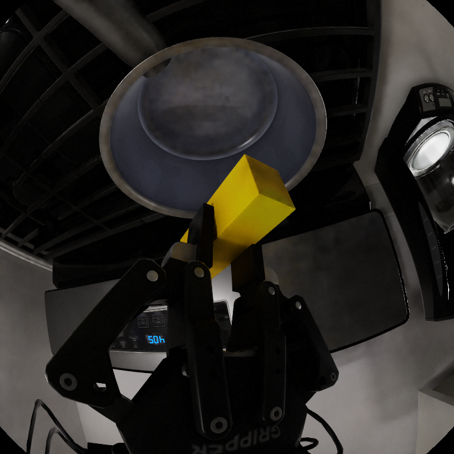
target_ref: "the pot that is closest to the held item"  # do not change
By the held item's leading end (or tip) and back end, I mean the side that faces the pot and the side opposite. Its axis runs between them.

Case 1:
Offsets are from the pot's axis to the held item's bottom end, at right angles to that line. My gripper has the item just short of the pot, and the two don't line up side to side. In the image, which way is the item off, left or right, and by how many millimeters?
Left, 3 mm
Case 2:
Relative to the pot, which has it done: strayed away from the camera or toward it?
away
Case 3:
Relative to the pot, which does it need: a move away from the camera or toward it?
toward
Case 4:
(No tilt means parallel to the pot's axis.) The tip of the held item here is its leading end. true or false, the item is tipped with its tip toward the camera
false
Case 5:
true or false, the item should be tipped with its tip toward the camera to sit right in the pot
true
